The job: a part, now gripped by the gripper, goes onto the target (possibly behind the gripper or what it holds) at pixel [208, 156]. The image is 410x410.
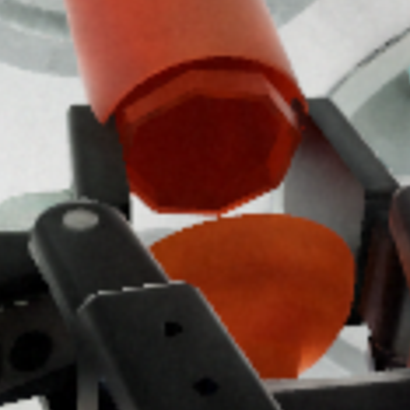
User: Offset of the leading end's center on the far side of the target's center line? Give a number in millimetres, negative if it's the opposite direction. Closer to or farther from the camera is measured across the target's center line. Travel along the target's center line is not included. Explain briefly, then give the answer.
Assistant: Leading end at (233, 288), target at (208, 156)
Gap along the axis ≈ 22.3 mm
Pushed straight on, it lands at (211, 173)
Its miss has a component of 16.9 px further from the camera
Scale that way ≈ 4.31 px/mm
Offset = 16.9 / 4.31 = 3.9 mm
Final answer: 3.9
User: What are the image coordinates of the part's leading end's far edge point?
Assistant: (244, 350)
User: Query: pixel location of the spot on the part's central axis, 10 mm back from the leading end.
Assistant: (243, 347)
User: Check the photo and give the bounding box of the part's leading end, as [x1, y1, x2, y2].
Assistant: [110, 210, 353, 352]
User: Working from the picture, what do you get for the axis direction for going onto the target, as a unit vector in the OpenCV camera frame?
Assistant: [0.00, -0.72, 0.70]
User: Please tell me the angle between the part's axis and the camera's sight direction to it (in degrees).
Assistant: 56 degrees
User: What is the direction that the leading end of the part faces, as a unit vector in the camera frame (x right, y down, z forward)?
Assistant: [0.01, -0.73, 0.68]
